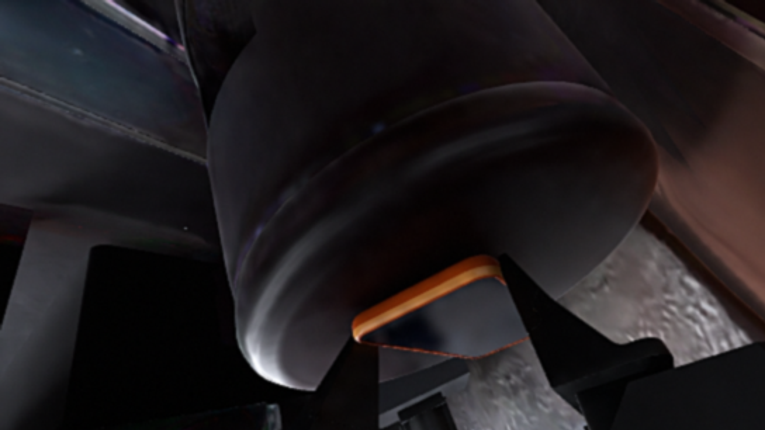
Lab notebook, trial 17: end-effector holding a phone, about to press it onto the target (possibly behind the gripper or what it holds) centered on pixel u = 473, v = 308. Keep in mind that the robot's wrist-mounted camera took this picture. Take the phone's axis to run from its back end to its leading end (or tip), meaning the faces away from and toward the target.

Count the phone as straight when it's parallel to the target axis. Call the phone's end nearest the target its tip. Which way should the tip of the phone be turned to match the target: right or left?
Left

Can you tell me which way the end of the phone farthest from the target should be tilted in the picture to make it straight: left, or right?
Right

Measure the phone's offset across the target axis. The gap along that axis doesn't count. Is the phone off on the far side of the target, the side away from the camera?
No

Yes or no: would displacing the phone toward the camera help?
No

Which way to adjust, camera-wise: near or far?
Far.
